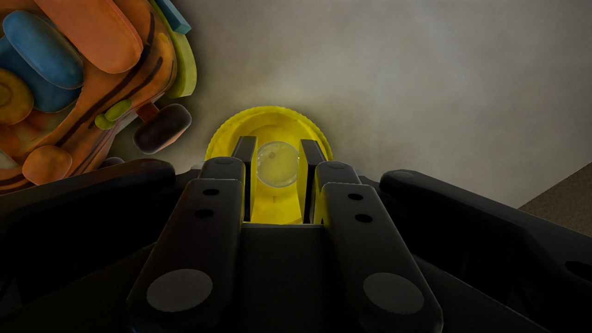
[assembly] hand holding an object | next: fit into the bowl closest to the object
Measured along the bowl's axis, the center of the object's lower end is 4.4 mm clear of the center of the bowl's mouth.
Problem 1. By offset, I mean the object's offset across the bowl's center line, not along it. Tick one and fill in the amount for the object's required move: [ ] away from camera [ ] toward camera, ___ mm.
Away from camera, 6 mm
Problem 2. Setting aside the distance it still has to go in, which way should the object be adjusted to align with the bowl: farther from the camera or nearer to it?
Farther
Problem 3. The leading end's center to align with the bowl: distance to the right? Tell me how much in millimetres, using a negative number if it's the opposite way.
-3
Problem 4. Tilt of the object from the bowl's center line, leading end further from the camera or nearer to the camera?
nearer
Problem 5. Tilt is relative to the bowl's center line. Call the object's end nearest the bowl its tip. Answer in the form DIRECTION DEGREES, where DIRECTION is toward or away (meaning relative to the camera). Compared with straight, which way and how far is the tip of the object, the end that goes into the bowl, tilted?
toward 9
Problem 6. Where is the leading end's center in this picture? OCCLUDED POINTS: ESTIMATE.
x=277, y=162
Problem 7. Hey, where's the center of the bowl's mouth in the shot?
x=269, y=172
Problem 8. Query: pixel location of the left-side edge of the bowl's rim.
x=209, y=166
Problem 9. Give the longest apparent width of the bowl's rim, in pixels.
120 px
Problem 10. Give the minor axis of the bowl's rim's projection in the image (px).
114 px
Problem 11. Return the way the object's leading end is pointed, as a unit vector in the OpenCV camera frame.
[-0.05, -0.42, 0.91]
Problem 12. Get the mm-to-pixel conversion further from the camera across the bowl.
2.1
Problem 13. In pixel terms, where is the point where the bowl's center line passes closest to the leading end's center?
x=269, y=174
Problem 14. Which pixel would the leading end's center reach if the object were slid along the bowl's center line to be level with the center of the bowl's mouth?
x=278, y=160
